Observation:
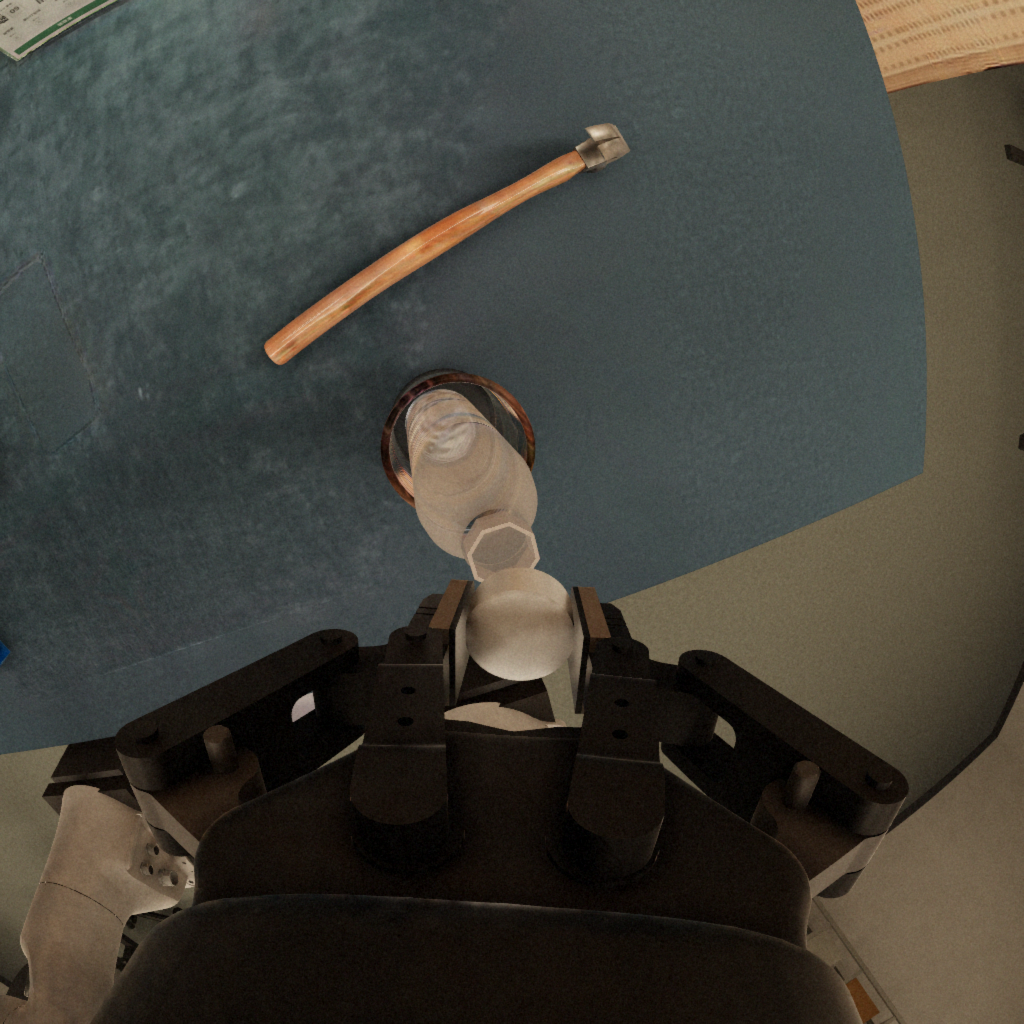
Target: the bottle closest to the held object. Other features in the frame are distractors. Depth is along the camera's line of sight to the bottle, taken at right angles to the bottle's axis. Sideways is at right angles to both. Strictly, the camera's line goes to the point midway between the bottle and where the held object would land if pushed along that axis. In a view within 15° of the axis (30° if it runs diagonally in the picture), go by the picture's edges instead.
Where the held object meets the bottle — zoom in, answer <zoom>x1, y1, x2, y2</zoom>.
<zoom>410, 460, 630, 680</zoom>
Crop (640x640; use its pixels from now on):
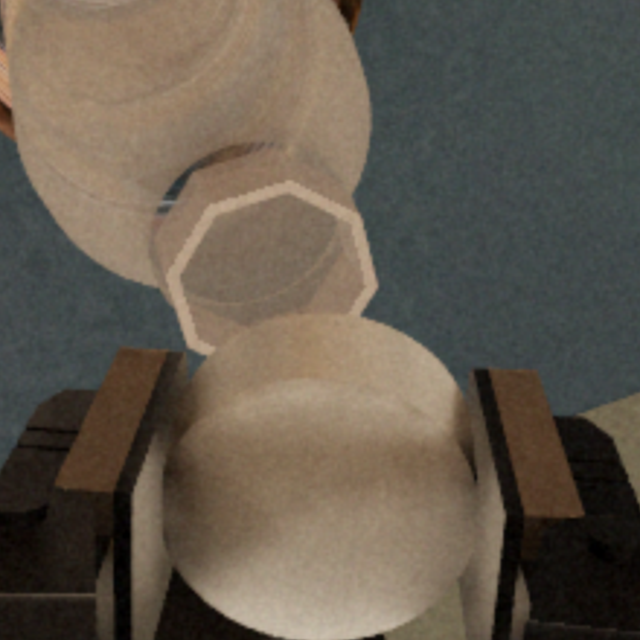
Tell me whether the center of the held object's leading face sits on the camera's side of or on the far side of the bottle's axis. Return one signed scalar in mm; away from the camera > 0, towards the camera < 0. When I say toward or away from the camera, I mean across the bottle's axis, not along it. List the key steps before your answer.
Leading end at [323, 445], bottle at [273, 282]
Gap along the axis ≈ 26.4 mm
Pushed straight on, it lands at [270, 329]
Its miss has a component of 41.6 px away from the camera
Scale that way ≈ 7.57 px/mm
Offset = 41.6 / 7.57 = 5.5 mm
Answer: 5.5
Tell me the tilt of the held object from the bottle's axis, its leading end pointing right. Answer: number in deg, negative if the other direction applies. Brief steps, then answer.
Leading end at [323, 445]
10 mm back along its center line: [319, 500]
If it were straight, that would be at [347, 498]
The difference has a component of 25.9 px left
At about 10.44 px/mm, that's 25.9 / 10.44 = 2.5 mm
Its rear end leans asin(2.5 / 10) = 14° that way, so its leading end points right
Answer: 14
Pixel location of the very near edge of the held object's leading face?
[268, 320]
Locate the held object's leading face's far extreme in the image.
[373, 559]
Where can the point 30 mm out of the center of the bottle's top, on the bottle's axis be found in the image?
[336, 411]
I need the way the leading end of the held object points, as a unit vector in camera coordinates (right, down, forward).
[0.05, -0.35, 0.93]
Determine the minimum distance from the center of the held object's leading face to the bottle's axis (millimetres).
6.1
